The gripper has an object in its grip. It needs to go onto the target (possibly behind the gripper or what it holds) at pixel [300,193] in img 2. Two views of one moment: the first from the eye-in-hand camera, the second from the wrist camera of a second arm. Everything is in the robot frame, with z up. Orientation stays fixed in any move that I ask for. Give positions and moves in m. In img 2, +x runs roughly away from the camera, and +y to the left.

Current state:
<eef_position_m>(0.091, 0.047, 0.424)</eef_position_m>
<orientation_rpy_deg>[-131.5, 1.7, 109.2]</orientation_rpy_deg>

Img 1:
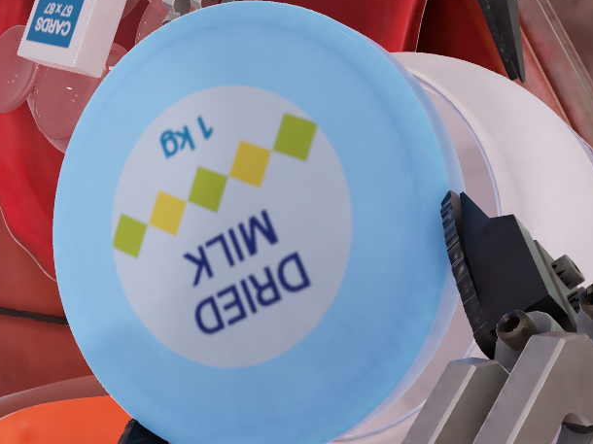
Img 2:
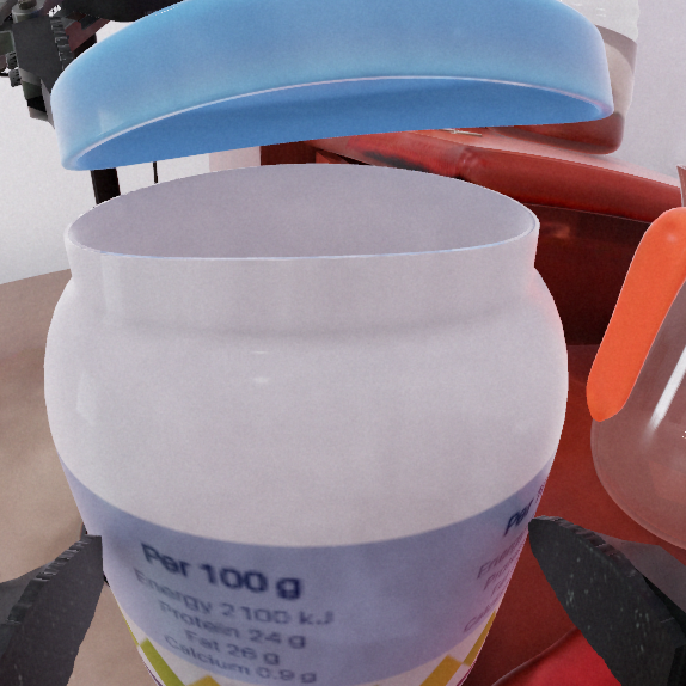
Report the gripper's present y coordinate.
0.047

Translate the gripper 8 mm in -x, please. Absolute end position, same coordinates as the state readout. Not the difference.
(0.083, 0.047, 0.424)
